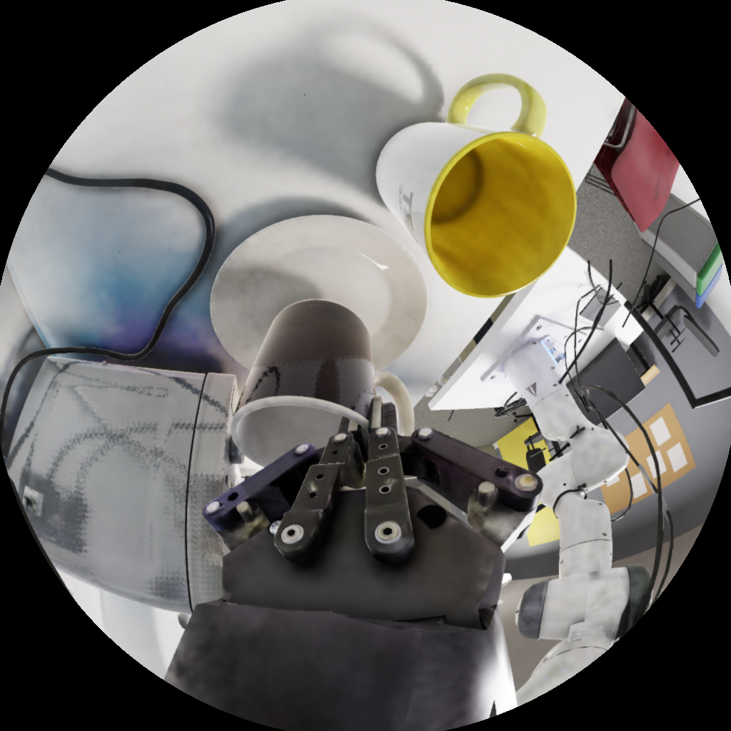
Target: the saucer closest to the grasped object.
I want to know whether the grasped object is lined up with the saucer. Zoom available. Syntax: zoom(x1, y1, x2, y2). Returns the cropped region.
zoom(160, 120, 540, 500)
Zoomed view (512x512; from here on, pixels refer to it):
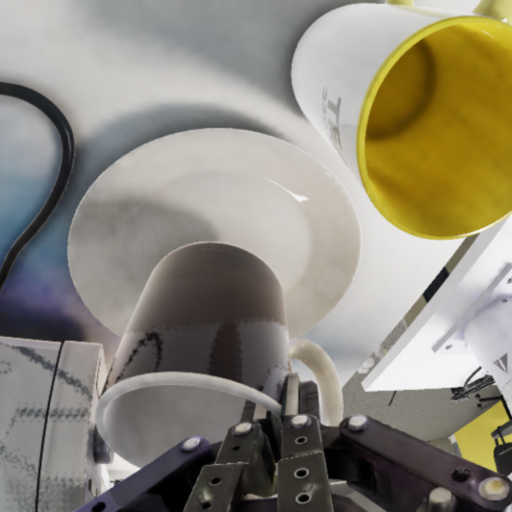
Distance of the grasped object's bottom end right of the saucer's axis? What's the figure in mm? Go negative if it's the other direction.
-2
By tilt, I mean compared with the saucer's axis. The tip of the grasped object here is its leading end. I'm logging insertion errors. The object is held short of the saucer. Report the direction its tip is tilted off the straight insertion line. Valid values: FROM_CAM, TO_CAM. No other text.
FROM_CAM
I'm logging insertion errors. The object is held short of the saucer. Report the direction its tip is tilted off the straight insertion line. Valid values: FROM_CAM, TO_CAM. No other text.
FROM_CAM
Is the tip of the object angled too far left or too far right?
Too far right
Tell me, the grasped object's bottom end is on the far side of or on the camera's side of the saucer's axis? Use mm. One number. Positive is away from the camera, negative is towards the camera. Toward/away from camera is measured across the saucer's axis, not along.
10
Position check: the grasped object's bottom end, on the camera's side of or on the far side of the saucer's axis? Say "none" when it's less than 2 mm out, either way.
far side
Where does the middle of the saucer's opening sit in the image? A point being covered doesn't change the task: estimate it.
x=216, y=275
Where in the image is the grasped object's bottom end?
x=215, y=300
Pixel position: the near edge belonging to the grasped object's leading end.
x=213, y=239
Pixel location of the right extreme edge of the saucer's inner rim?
x=354, y=270
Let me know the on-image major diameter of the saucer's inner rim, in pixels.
287 px
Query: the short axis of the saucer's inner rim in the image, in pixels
223 px
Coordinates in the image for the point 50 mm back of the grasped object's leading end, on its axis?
x=205, y=358
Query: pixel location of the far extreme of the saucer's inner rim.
x=221, y=358
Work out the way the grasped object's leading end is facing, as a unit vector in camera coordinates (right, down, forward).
[-0.03, -0.66, 0.75]
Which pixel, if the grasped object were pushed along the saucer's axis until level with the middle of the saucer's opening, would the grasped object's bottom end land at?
x=214, y=287
